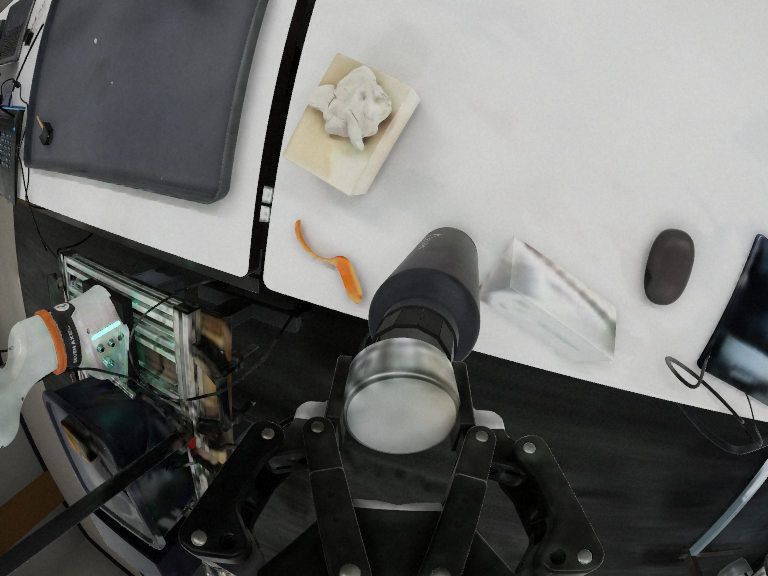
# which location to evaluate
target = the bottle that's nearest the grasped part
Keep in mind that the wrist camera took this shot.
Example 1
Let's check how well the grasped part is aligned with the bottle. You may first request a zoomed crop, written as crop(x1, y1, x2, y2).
crop(310, 260, 510, 460)
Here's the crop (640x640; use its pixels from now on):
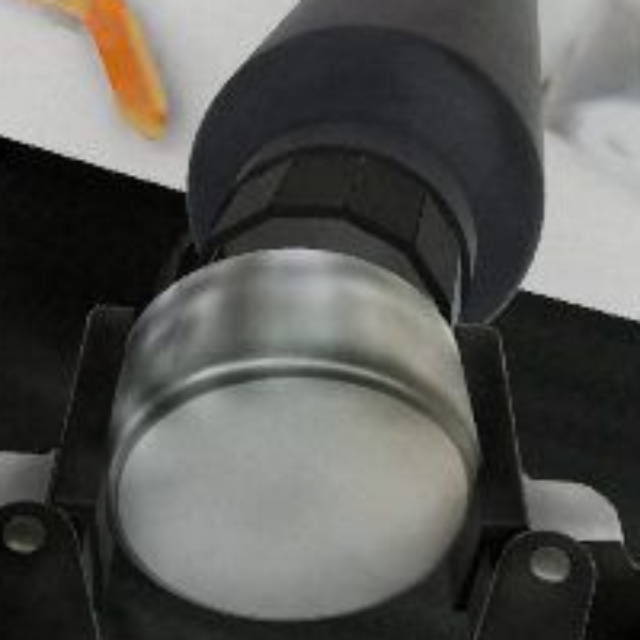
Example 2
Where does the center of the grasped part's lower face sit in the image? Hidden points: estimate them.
(289, 392)
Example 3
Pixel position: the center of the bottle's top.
(312, 334)
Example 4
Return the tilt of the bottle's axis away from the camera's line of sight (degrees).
30.6
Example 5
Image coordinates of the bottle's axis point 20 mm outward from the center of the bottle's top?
(285, 402)
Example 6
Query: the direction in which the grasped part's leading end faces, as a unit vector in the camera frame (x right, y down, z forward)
[0.02, -0.41, 0.91]
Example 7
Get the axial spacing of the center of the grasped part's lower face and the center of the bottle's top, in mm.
14.0
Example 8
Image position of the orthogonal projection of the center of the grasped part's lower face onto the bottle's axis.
(294, 380)
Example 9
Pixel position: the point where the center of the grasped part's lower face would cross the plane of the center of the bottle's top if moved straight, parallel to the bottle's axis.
(308, 346)
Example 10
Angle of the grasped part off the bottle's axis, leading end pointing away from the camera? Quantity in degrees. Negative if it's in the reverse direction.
-3.4
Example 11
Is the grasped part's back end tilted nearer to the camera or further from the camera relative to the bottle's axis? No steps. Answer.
Further
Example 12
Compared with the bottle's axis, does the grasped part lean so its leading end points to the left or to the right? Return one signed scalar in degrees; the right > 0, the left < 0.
-14.5
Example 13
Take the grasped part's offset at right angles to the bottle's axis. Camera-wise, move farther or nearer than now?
Nearer
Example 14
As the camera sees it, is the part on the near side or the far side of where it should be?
the far side
